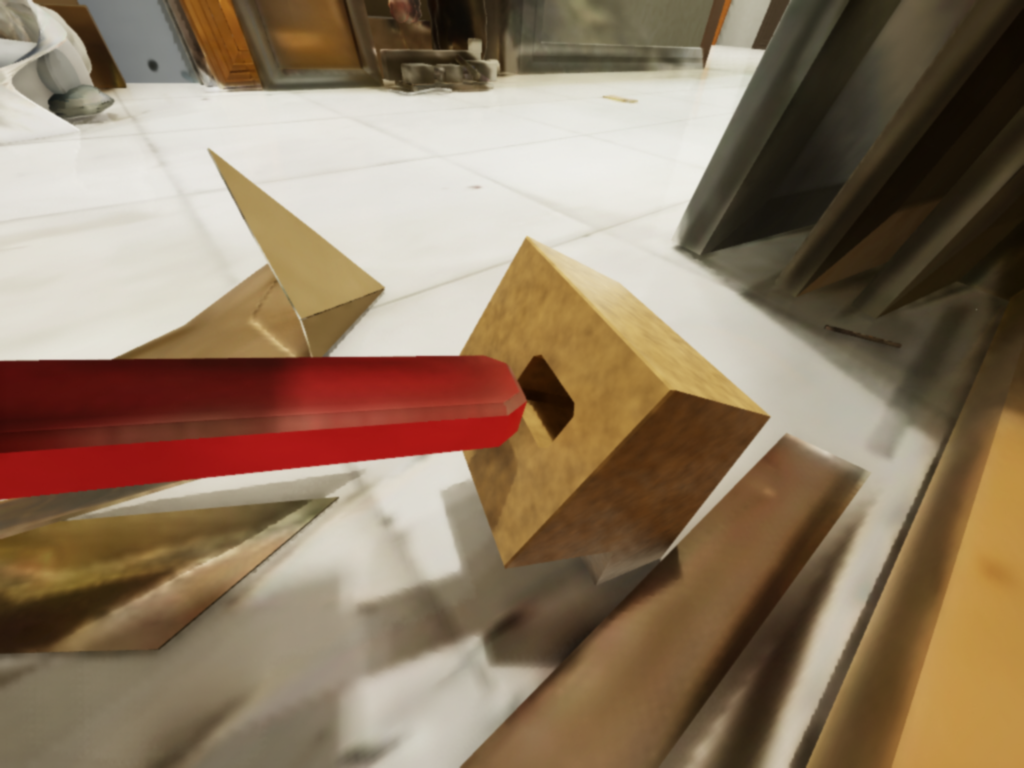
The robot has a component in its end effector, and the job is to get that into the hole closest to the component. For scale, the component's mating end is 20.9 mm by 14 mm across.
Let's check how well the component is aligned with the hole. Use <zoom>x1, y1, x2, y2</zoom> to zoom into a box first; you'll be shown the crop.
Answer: <zoom>150, 140, 660, 650</zoom>
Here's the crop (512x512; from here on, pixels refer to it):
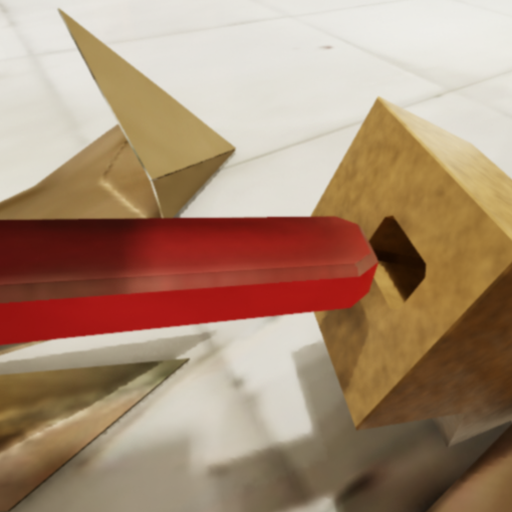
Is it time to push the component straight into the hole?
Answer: No. Tilt the component's rear end 11.7° up in the image and 14.9° towards the camera, pivoting on its leading end. Shift the component 0.8 mm up in the image and 3.0 mm towards the camera. Then slide it straight in.
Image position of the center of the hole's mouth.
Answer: (391, 260)
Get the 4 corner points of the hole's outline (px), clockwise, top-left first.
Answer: (389, 210), (430, 270), (394, 315), (360, 252)
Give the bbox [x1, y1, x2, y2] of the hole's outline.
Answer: [360, 210, 430, 315]
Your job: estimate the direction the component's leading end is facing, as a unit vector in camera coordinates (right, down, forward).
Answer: [0.93, -0.03, 0.37]
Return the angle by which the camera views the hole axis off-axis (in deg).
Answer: 48.8°
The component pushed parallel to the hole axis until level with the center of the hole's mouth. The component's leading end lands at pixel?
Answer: (383, 262)
